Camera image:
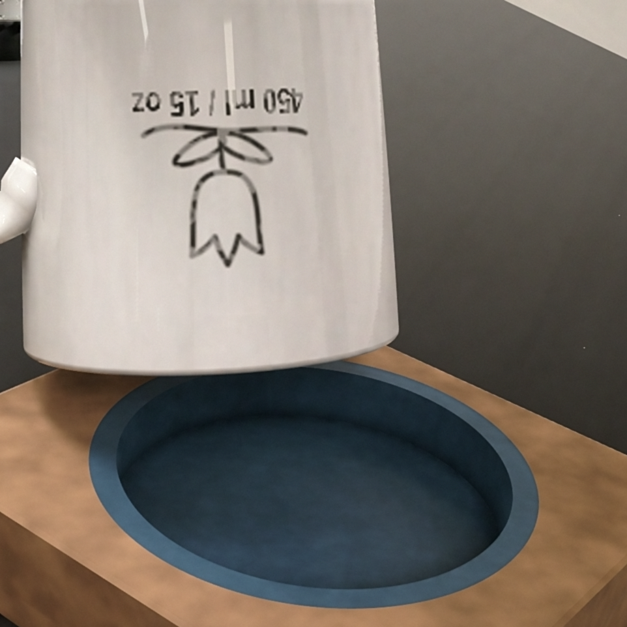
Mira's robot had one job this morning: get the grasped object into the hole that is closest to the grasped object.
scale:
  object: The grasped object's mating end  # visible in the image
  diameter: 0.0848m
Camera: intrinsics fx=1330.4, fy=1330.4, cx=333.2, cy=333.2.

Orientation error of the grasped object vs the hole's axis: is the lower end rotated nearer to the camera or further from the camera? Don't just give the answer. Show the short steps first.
If it were straight, the grasped object would be seen about 62° from end-on
It's seen about 80° from end-on
Its rear end leans 80 - 62 = 18° further from the camera, so its lower end points nearer to the camera
=> nearer

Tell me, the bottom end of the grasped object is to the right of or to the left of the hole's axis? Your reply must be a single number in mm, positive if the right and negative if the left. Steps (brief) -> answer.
Lower end at x=213, y=340, hole at x=316, y=463
Gap along the axis ≈ 14.8 mm
Pushed straight in, it lands at x=208, y=396
Its miss has a component of 115.1 px to the left
Scale that way ≈ 4.42 px/mm
Offset = 115.1 / 4.42 = 26.0 mm
=> -26.0

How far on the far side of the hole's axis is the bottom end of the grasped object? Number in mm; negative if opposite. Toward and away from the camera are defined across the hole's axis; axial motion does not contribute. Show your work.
Lower end at x=213, y=340, hole at x=316, y=463
Gap along the axis ≈ 14.8 mm
Pushed straight in, it lands at x=208, y=396
Its miss has a component of 55.0 px further from the camera
Scale that way ≈ 2.32 px/mm
Offset = 55.0 / 2.32 = 23.7 mm
=> 23.7

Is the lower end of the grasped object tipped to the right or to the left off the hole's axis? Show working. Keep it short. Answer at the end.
Lower end at x=213, y=340
50 mm back along its center line: x=203, y=119
If it were straight, that would be at x=233, y=133
The difference has a component of 35.0 px to the left
At about 4.62 px/mm, that's 35.0 / 4.62 = 7.6 mm
Its rear end leans asin(7.6 / 50) = 9° that way, so its lower end points to the right
=> right

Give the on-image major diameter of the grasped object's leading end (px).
374 px

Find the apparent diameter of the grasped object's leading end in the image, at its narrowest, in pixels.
65 px

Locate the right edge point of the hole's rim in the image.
x=512, y=485

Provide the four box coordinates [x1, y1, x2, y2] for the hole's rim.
[116, 366, 512, 589]

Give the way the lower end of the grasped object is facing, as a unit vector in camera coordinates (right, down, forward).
[0.03, 0.98, 0.17]
